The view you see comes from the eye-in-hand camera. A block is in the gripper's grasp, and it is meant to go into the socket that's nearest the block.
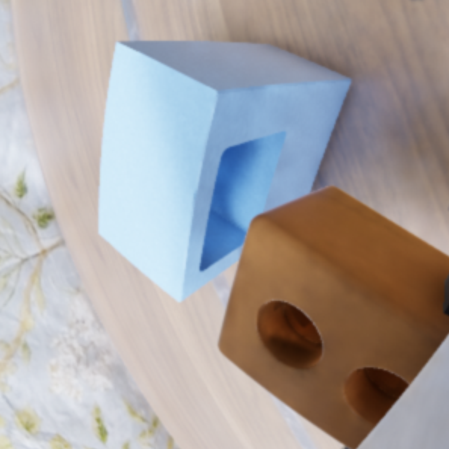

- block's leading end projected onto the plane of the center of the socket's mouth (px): (187, 211)
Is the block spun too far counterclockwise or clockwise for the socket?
Clockwise
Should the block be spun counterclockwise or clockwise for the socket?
Counterclockwise
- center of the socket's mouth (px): (242, 200)
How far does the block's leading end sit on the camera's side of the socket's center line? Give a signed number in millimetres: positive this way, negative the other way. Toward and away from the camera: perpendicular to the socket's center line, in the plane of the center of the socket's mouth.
+32
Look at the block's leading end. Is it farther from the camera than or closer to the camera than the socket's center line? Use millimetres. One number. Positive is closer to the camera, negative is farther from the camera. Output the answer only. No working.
+32
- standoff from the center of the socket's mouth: 35 mm
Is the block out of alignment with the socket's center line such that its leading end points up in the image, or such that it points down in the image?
up
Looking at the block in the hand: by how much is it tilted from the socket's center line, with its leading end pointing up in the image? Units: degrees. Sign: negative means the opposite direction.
+4.1
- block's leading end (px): (268, 265)
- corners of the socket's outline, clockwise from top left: (222, 149), (287, 129), (256, 235), (198, 274)
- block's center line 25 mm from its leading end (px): (333, 311)
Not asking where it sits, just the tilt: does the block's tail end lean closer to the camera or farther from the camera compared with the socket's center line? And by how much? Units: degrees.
3.4 degrees closer
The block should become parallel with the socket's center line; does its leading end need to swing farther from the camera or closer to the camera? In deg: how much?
3.4 degrees closer
